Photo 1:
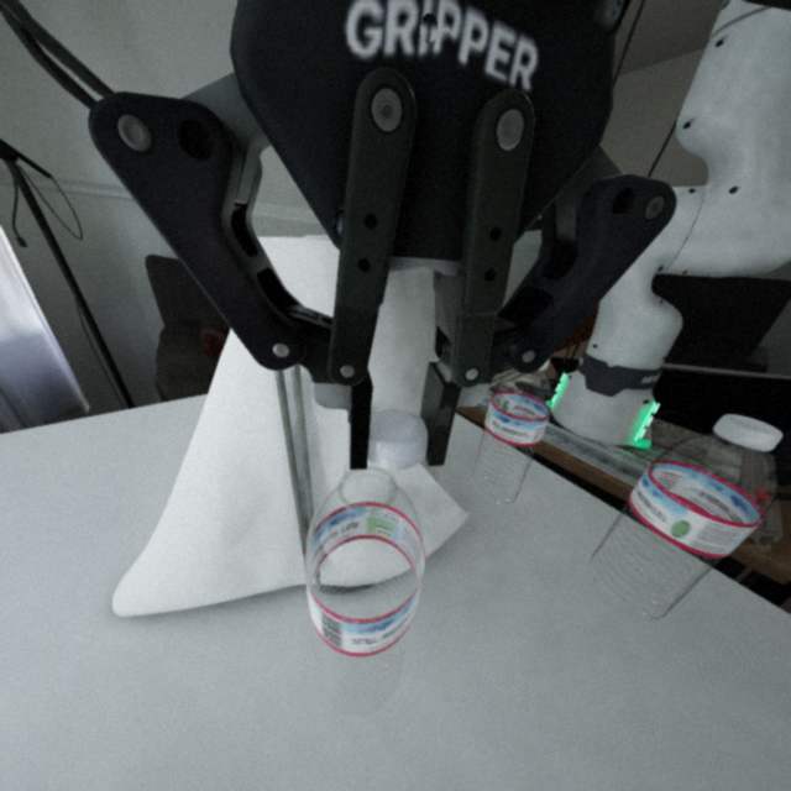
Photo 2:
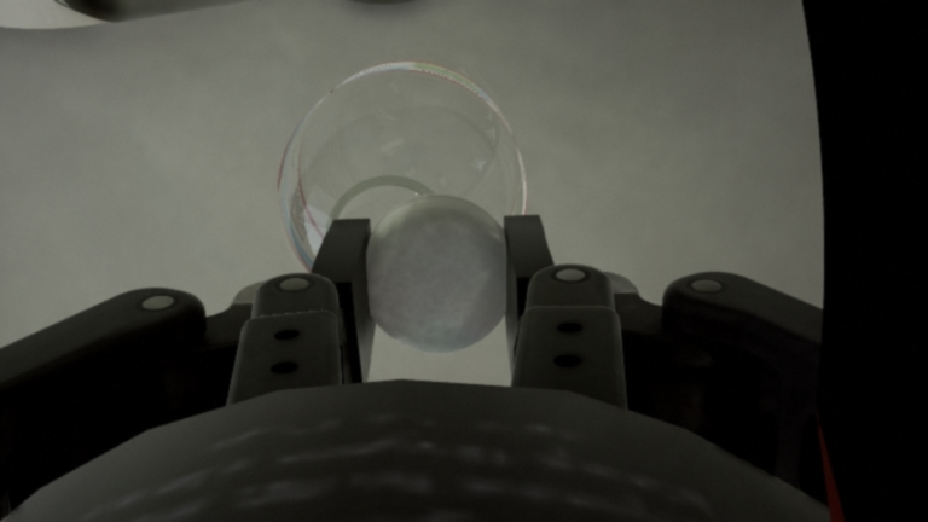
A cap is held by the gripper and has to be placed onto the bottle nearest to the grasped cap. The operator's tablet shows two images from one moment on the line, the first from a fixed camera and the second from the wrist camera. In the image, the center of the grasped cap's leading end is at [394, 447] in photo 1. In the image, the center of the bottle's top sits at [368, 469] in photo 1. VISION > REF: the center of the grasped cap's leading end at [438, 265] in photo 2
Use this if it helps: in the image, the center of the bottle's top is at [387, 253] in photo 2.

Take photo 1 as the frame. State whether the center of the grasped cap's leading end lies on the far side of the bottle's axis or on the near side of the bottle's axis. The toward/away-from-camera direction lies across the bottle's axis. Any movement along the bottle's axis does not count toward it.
far side
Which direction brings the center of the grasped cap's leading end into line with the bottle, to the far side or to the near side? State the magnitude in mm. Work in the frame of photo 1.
near side, 1.9 mm
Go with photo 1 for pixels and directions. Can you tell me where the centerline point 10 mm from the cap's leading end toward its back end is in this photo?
[395, 428]
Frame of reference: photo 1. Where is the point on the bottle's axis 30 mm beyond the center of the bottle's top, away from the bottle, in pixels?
[370, 412]
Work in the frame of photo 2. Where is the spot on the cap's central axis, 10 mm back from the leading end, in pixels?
[437, 281]
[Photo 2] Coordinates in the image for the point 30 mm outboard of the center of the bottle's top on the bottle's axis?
[374, 296]
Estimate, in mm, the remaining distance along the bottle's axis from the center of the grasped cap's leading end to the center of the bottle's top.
11.8 mm
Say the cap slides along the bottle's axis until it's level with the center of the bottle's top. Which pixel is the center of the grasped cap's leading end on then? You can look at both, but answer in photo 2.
[439, 250]
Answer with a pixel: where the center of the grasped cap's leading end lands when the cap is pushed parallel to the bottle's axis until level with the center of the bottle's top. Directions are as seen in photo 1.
[392, 468]
